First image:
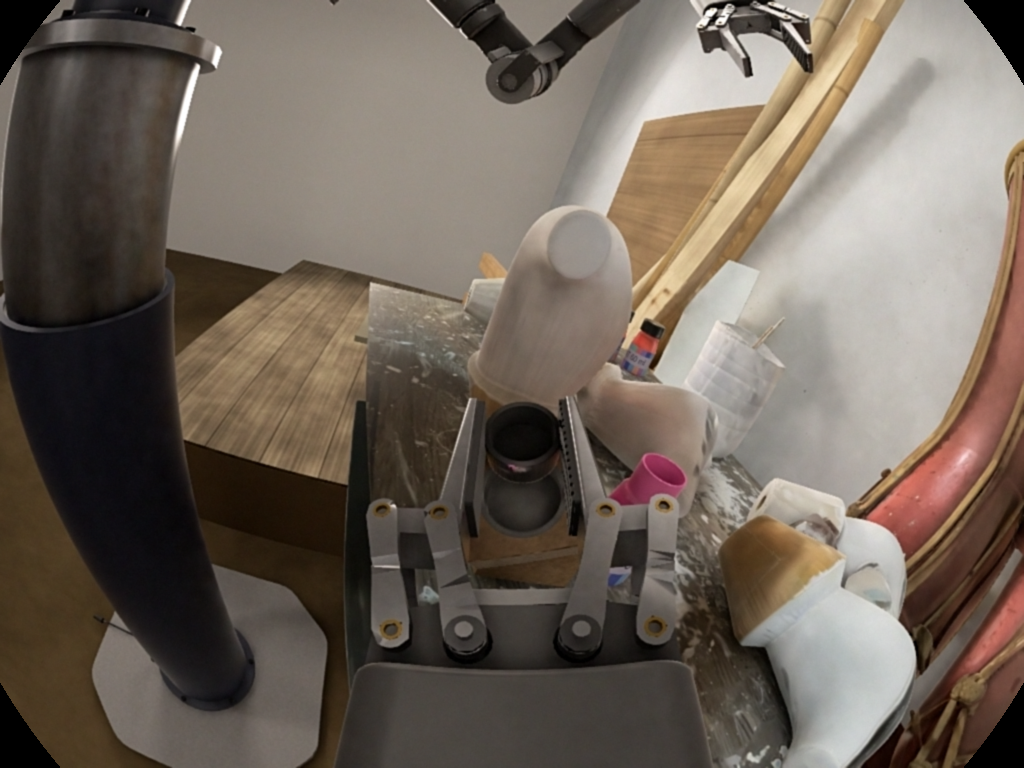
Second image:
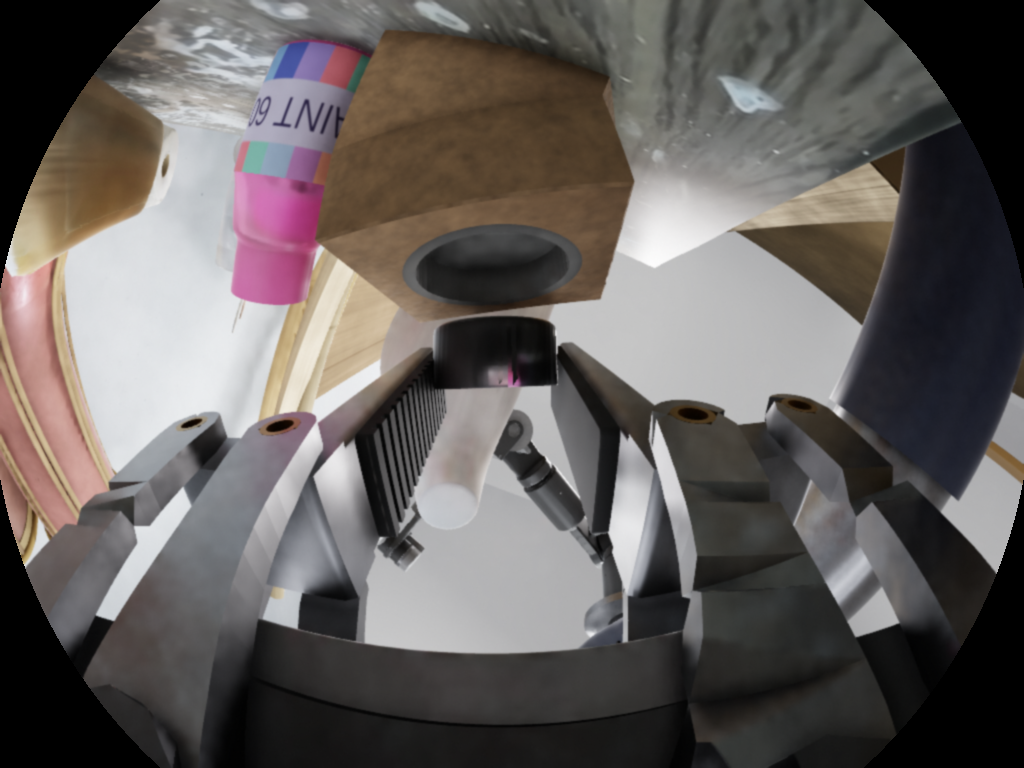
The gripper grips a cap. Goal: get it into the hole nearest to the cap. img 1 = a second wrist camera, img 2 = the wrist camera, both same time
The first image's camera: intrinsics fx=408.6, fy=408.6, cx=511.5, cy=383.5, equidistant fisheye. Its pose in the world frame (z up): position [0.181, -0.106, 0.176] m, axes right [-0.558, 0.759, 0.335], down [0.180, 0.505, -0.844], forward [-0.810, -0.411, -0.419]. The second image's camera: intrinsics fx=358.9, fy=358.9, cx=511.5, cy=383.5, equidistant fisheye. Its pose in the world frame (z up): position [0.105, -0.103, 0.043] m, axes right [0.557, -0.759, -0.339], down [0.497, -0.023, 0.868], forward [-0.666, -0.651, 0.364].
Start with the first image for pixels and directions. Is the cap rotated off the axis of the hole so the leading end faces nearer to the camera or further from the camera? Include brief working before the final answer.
If it were straight, the cap would be seen about 24° from end-on
It's seen about 31° from end-on
Its rear end leans 31 - 24 = 7° further from the camera, so its leading end points nearer to the camera
=> nearer
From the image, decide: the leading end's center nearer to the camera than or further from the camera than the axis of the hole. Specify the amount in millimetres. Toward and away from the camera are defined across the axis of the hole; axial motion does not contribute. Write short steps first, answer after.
The first image: leading end at [523, 452], hole at [522, 494]
The second image: leading end at [494, 326], hole at [492, 273]
Let g be the gap along the axis, d the offset away from the first image's camera, and s the offset to the right in the first image
s ≈ 4.3 mm
In the first image it looks 19.7 mm out along the axis: 0.31 g + 0.95 d - 0.03 s = 19.7
In the second image it looks 15.4 mm out along the axis: 0.9 g + 0.43 d + 0.08 s = 15.4
Solving: g = 8.0 mm, d = 18.3 mm
=> further, 18.3 mm
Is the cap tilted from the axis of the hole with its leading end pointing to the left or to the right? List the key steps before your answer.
Leading end at [523, 452]
10 mm back along its center line: [522, 441]
If it were straight, that would be at [521, 443]
The difference has a component of 1.6 px to the right
At about 2.16 px/mm, that's 1.6 / 2.16 = 0.7 mm
Its rear end leans asin(0.7 / 10) = 4° that way, so its leading end points to the left
=> left
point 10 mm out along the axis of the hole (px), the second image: [495, 311]
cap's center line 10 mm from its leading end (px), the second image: [495, 361]
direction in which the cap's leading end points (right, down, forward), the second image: [-0.04, -1.00, 0.00]
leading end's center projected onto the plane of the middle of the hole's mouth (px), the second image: [492, 301]
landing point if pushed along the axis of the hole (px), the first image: [524, 458]
